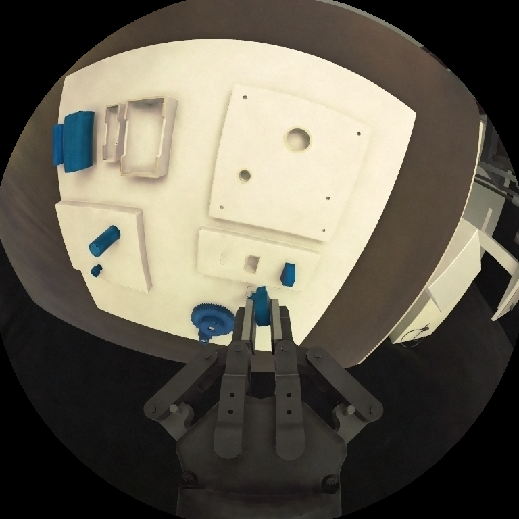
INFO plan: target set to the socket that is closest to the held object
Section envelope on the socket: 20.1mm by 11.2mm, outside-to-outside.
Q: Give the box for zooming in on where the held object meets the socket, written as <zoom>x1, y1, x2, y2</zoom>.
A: <zoom>200, 200, 320, 320</zoom>
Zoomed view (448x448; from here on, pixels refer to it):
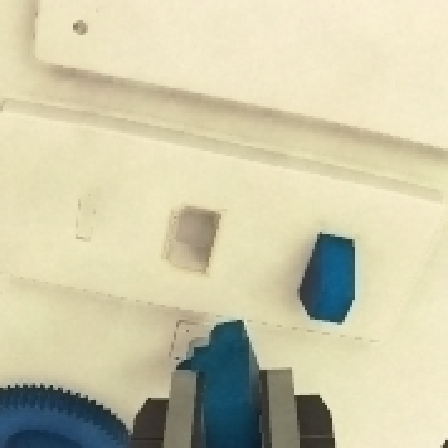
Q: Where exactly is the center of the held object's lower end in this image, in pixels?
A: (234, 348)
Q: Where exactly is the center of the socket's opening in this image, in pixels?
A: (191, 240)
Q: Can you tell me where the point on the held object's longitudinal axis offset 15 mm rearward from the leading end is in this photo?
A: (233, 398)
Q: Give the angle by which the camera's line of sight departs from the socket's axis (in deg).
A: 36
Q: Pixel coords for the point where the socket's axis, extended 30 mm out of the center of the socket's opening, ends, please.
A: (185, 319)
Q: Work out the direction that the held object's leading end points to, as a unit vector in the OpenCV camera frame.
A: [0.03, -0.55, 0.84]
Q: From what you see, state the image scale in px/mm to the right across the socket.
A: 3.9
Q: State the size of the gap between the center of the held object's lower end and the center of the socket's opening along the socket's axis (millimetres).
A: 34
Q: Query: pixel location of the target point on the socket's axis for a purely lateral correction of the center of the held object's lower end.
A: (184, 331)
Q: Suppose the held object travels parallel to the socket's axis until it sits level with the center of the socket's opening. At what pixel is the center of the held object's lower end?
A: (234, 256)
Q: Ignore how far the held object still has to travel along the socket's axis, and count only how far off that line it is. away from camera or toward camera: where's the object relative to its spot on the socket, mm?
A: away from camera, 5 mm
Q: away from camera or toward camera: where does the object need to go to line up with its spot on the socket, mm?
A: toward camera, 5 mm
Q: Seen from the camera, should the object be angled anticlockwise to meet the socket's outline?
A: No
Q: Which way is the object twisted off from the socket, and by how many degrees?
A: Counterclockwise, 28°
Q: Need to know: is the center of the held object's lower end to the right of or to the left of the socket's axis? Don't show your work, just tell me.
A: right
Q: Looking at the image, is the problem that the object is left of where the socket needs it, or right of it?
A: It's right of it.
